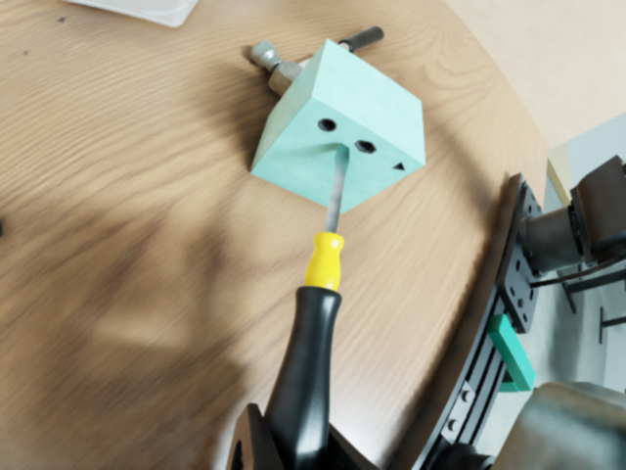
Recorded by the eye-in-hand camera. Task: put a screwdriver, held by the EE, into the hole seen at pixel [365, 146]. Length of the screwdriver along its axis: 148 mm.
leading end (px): (344, 145)
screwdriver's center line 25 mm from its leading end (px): (336, 191)
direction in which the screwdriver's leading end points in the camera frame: [0.18, -0.92, 0.35]
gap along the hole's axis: 0.0012 m
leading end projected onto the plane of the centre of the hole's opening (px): (344, 143)
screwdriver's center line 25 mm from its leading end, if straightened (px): (338, 189)
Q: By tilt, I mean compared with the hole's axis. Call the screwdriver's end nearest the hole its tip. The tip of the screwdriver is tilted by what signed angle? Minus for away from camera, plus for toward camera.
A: +4°
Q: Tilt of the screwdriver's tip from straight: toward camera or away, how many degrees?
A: Toward, 4°
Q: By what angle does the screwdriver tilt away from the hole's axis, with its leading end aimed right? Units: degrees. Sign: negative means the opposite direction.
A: +1
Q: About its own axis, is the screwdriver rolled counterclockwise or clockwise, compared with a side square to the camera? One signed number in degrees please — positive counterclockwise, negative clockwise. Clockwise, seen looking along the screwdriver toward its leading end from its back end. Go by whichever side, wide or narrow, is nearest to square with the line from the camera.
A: -34
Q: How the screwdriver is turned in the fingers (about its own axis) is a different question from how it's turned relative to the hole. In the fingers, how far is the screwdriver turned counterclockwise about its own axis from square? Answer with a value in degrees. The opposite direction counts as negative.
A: -6
